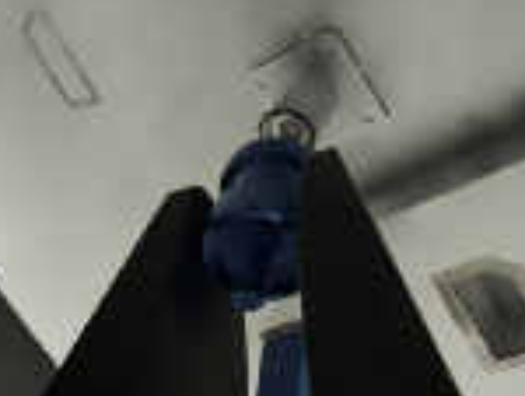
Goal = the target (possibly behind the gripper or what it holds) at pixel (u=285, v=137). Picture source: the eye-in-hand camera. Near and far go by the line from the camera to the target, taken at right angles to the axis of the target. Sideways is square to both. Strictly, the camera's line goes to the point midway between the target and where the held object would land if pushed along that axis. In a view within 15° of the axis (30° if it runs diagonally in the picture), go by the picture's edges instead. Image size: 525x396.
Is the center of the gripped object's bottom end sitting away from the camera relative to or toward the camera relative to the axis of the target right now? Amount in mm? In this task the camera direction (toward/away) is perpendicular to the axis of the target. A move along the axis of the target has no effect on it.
Away, 0.5 mm
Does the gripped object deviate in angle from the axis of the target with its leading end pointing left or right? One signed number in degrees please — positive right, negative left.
-10
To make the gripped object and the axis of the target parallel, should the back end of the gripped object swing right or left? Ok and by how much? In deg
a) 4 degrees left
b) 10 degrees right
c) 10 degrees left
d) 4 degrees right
c
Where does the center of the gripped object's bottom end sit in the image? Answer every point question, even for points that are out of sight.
(279, 185)
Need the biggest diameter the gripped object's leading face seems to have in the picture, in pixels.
114 px
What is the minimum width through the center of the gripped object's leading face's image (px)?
95 px
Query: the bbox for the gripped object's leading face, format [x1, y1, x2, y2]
[223, 135, 336, 232]
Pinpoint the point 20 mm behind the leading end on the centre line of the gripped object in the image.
(250, 286)
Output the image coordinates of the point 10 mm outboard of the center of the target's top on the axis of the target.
(260, 169)
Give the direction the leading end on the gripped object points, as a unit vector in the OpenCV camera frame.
[0.14, -0.41, 0.90]
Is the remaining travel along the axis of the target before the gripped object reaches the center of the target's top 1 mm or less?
No
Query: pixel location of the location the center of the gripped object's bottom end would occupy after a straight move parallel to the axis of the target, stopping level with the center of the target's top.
(302, 152)
